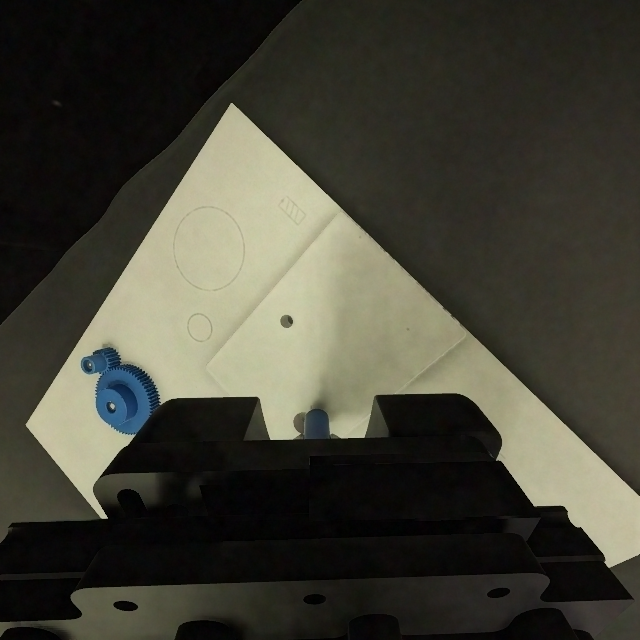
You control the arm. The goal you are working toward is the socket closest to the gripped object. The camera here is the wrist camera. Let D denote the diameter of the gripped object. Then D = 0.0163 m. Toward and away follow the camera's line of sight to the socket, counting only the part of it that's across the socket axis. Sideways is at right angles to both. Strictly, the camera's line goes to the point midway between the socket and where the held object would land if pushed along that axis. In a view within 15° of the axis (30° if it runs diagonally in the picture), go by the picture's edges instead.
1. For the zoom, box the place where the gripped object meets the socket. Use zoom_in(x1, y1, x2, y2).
zoom_in(270, 360, 370, 460)
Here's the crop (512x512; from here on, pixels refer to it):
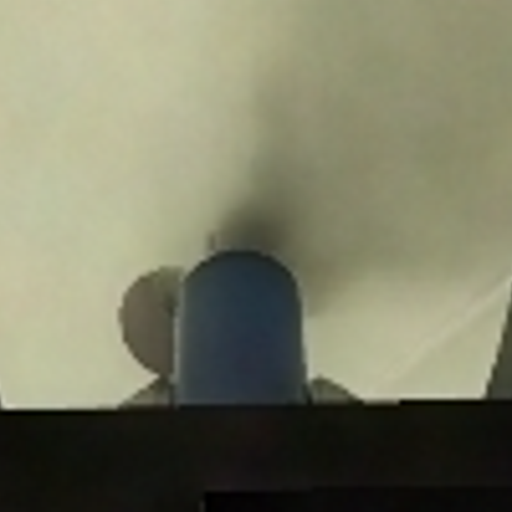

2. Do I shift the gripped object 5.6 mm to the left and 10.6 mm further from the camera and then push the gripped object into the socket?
No. Swing the gripped object's tail end 17 degrees to the left, pivoting on its leading end. Then make that move, and push it straight in.

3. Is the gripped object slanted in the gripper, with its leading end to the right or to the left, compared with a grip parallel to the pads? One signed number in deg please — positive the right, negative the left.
0

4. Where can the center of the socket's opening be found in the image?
(177, 326)

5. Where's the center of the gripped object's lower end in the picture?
(239, 300)

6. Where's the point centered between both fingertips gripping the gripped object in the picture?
(235, 411)

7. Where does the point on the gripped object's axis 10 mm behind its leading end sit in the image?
(240, 352)

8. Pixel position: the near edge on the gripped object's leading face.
(266, 252)

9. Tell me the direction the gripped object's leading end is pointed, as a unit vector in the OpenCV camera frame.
[-0.02, -0.27, 0.96]

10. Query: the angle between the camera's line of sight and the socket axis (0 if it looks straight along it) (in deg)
34

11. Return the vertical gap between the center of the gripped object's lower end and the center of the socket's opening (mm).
3.6

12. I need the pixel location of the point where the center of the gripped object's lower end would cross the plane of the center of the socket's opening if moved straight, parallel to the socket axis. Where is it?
(246, 287)

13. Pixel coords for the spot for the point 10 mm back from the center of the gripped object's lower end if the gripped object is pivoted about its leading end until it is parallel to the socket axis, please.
(218, 341)
